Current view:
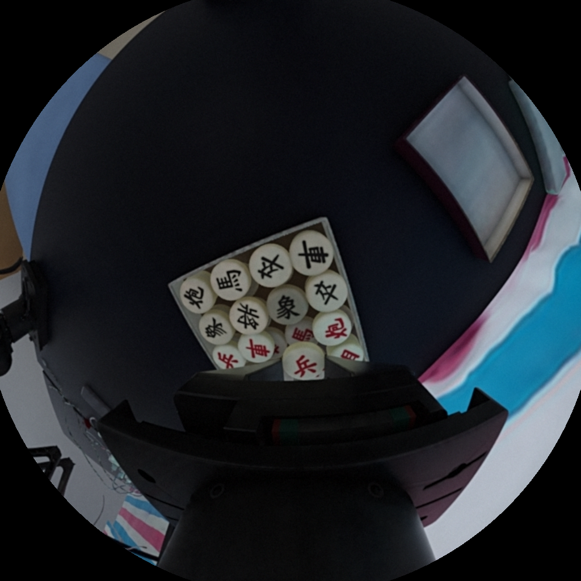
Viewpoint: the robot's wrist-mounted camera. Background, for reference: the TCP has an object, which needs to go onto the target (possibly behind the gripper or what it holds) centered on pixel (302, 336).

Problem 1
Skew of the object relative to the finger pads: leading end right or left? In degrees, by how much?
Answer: 1° right
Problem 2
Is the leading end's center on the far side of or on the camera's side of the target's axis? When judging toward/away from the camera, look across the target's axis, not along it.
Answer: far side
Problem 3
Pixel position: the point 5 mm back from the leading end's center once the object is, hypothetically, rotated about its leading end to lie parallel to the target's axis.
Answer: (303, 361)
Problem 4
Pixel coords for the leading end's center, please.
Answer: (303, 356)
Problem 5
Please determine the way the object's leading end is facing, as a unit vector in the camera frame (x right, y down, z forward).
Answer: [0.05, -0.34, 0.94]
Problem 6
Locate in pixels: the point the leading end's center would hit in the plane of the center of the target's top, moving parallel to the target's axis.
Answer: (303, 339)
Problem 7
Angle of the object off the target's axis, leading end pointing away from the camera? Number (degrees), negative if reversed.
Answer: 0
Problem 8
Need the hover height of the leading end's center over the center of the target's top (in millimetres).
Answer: 20.8
